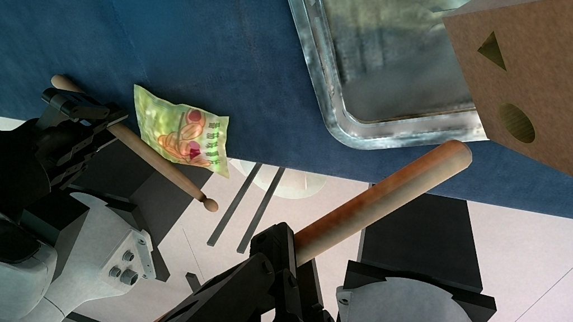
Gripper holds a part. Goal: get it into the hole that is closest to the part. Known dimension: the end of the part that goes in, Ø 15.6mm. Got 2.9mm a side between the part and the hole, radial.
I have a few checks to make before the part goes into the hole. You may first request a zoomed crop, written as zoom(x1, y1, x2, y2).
zoom(330, 50, 530, 250)
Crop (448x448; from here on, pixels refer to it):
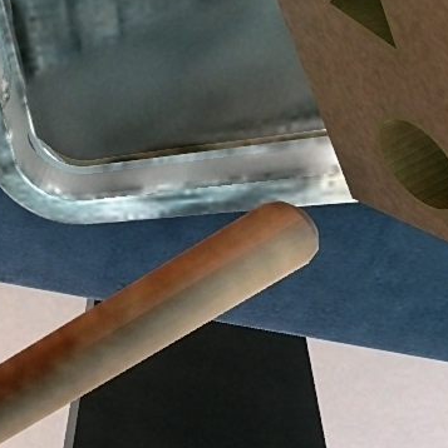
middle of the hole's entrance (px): (417, 164)
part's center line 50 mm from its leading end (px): (104, 341)
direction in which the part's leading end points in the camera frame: [0.83, -0.54, -0.15]
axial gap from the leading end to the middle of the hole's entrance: 23.6 mm

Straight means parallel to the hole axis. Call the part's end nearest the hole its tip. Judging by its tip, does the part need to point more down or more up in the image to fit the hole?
down

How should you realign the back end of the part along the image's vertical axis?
Tilt it up
